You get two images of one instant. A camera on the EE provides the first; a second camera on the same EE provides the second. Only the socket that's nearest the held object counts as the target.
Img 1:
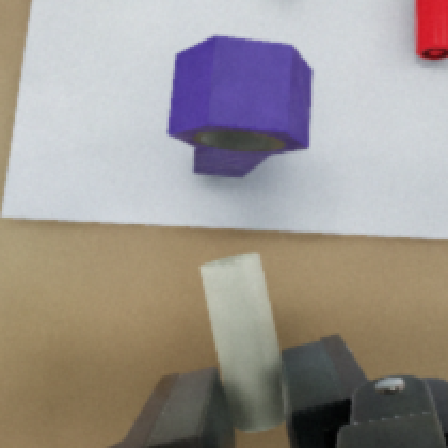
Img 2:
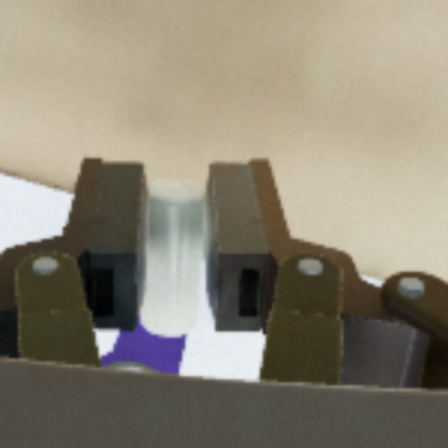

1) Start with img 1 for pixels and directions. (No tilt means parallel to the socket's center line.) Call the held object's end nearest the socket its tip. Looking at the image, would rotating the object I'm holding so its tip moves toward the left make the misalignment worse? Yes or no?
Yes
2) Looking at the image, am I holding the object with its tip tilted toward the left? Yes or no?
Yes
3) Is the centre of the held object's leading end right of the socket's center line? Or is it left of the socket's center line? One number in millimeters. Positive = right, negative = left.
-0.1
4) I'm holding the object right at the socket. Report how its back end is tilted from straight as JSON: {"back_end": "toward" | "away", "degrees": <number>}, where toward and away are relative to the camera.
{"back_end": "away", "degrees": 6.5}
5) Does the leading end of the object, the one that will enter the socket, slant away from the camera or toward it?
toward
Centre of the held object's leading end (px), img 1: (229, 260)
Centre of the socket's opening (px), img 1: (239, 142)
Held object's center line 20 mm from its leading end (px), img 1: (246, 340)
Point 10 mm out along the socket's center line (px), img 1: (236, 179)
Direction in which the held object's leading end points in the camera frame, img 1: [-0.21, -0.97, 0.12]
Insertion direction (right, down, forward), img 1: [0.07, -0.97, 0.23]
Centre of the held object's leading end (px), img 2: (169, 321)
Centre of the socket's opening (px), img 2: (136, 391)
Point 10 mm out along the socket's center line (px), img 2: (146, 368)
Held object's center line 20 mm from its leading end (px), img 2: (172, 256)
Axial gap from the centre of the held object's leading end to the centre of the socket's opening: 30.8 mm
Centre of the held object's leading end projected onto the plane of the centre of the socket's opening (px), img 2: (135, 396)
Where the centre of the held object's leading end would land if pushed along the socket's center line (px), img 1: (238, 140)
